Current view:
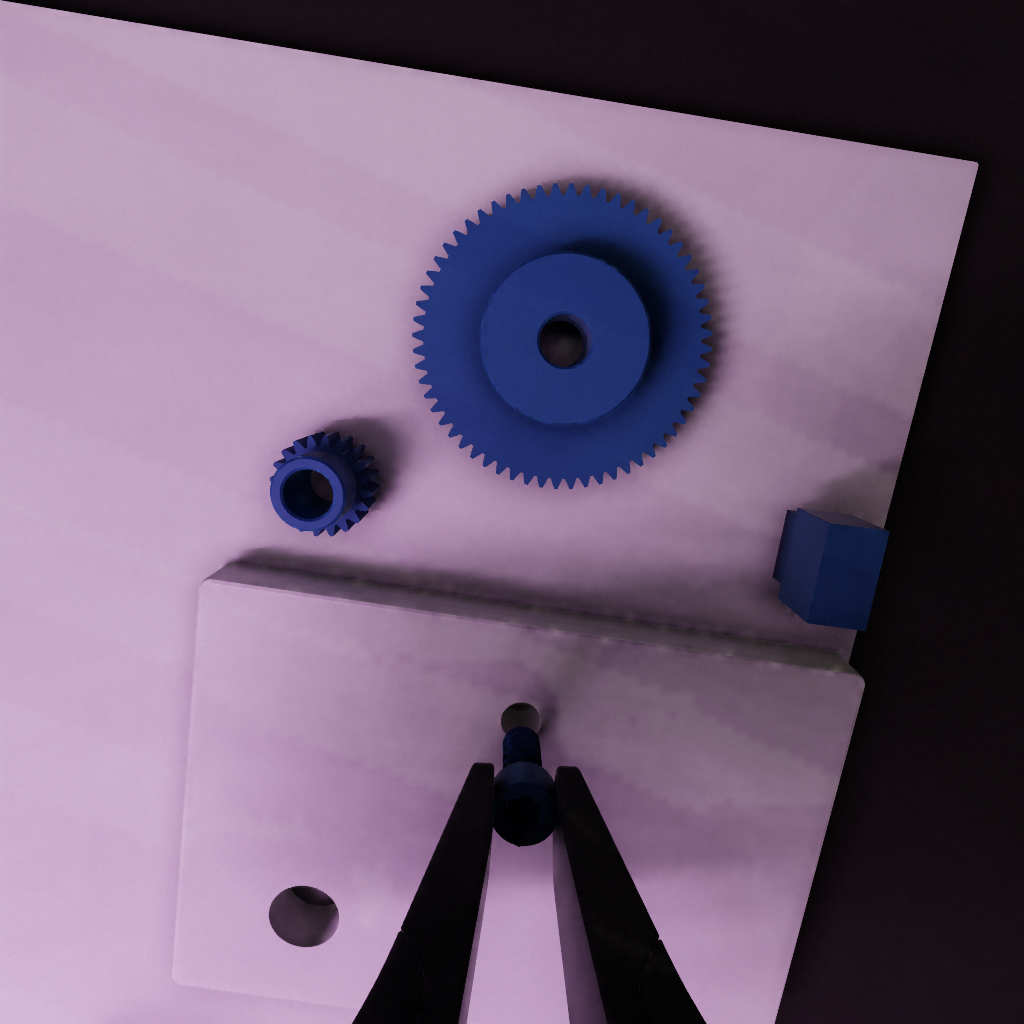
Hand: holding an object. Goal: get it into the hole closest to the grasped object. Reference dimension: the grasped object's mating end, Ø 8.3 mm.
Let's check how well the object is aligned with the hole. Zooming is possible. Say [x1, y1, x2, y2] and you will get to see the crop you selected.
[440, 650, 620, 830]
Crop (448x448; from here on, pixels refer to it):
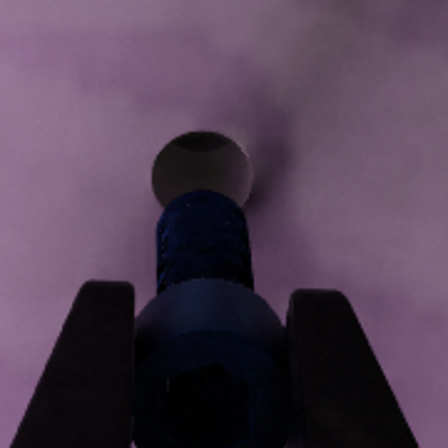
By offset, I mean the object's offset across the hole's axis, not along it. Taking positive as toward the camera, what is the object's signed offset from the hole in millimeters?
-3 mm
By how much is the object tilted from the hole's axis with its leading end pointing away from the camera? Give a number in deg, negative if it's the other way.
3
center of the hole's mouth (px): (202,178)
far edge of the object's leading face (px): (202,274)
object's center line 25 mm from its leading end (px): (206,383)
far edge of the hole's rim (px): (202,224)
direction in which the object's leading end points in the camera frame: [0.00, -0.14, 0.99]
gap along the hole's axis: 0.004 m
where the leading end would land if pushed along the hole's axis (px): (201,208)
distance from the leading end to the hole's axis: 0.003 m
